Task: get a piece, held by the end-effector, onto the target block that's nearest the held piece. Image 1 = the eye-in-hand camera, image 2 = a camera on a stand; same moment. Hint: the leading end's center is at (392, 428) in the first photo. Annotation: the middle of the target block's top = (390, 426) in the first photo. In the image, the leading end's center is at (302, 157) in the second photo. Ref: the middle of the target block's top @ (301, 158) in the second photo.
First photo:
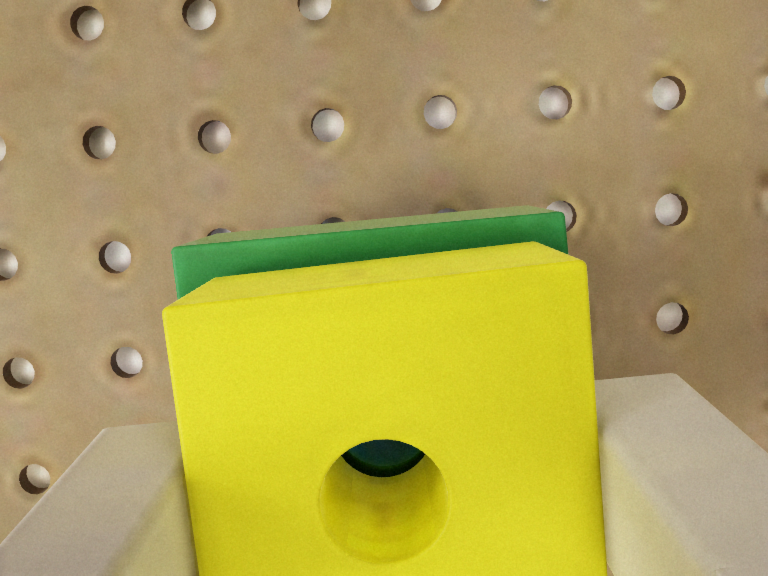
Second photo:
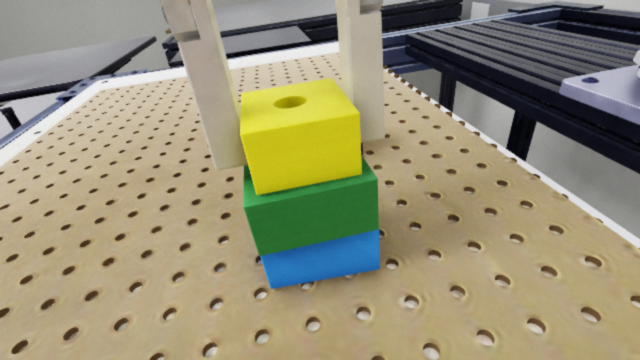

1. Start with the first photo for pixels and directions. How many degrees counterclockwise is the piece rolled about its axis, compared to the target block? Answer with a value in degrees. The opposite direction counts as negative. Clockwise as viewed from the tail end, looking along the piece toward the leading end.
1

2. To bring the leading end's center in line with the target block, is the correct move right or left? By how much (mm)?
0.4 mm left

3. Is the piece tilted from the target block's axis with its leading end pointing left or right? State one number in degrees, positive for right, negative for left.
-1
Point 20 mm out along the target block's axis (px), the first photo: (390, 470)
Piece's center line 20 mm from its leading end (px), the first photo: (395, 472)
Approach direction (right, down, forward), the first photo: [0.00, -0.13, 0.99]
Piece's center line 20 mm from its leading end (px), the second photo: (296, 121)
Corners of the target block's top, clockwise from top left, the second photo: (243, 143), (344, 124), (378, 179), (241, 207)
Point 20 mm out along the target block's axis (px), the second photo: (295, 123)
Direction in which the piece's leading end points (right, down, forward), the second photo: [0.10, 0.82, 0.56]
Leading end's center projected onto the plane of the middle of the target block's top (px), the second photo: (302, 158)
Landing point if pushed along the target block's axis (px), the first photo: (392, 426)
